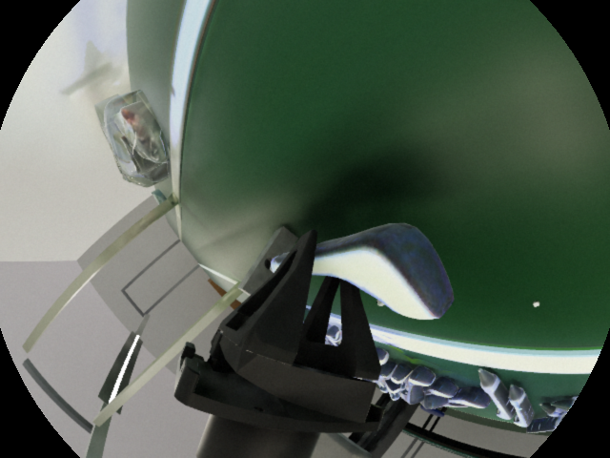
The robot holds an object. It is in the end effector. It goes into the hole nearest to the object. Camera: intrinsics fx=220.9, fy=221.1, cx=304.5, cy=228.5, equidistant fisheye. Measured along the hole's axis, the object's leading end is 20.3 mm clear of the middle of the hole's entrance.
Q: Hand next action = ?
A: Tilt the object's rear end 2 degrees away from the viewer, pivoting on its leading end. Move the object 5.2 mm toward the top of the picture and 6.9 mm away from the viewer. Then guide it straight in.
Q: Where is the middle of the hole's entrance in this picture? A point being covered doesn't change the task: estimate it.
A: (270,263)
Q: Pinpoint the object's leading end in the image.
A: (271,268)
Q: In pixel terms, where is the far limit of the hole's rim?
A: (276,262)
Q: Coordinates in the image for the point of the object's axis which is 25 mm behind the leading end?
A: (278,267)
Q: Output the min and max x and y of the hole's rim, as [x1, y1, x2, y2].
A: [264, 257, 276, 269]
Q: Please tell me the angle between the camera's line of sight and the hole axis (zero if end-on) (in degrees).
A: 19
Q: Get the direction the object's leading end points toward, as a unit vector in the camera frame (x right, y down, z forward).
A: [-0.43, 0.20, 0.88]
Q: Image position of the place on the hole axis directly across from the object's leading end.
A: (276,262)
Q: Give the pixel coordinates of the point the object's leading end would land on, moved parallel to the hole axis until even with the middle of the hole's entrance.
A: (265,268)
